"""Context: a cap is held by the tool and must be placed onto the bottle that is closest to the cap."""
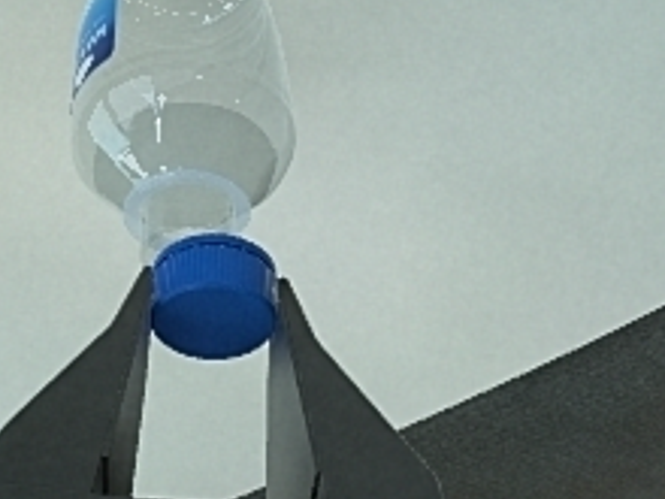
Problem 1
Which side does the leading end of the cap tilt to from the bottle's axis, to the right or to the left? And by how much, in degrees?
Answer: right, 4.0 degrees
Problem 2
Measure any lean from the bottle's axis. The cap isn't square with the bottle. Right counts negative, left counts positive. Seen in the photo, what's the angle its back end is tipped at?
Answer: 4.0°
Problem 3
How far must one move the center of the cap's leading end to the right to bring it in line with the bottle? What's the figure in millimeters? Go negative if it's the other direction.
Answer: -5.7
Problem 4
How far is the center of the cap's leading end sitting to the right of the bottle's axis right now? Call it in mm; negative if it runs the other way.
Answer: +5.7
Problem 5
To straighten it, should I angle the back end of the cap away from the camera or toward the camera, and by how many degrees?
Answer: Away from the camera, 4.5 degrees
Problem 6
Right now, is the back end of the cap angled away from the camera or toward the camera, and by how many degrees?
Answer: Toward the camera, 4.5 degrees
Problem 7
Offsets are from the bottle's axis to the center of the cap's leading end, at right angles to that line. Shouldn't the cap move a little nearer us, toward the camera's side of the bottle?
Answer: Yes
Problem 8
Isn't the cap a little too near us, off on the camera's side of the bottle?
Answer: No
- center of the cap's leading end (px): (214, 275)
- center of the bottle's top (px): (189, 255)
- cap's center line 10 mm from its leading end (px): (213, 308)
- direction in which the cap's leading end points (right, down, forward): [-0.03, -0.78, 0.63]
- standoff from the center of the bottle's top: 4.3 mm
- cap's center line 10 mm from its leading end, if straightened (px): (216, 310)
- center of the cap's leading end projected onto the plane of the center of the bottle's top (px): (213, 261)
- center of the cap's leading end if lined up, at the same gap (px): (189, 269)
